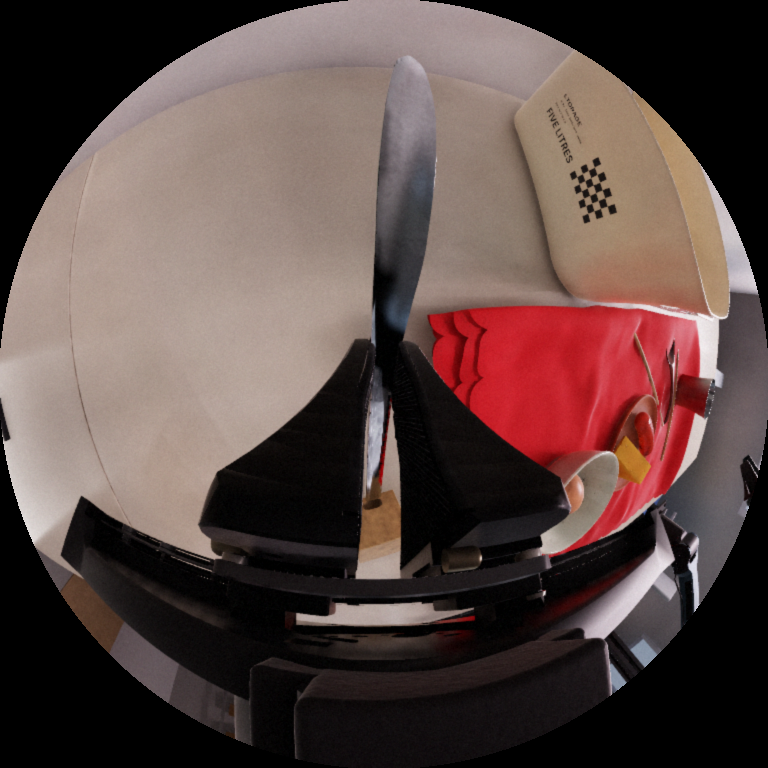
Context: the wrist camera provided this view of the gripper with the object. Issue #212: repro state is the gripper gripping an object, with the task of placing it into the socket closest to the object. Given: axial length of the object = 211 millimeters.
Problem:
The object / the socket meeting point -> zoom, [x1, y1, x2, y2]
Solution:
[320, 450, 420, 550]
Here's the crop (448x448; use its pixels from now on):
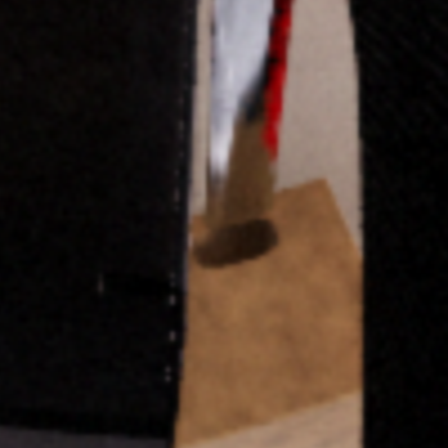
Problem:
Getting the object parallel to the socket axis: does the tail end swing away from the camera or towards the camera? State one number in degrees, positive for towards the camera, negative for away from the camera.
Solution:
0
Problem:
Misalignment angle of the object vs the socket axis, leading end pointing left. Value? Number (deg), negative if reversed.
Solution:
1
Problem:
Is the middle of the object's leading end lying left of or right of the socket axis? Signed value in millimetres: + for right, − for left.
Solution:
0
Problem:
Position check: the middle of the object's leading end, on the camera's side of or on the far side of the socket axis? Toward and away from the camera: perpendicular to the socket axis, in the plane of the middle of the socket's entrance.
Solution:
Camera's side
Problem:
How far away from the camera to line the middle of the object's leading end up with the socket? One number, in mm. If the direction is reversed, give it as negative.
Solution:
2
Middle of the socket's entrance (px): (234, 242)
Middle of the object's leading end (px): (236, 216)
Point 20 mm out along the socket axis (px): (238, 187)
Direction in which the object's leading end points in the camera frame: [-0.07, 0.76, 0.64]
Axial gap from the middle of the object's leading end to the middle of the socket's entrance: 14 mm
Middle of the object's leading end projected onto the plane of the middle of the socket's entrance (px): (233, 252)
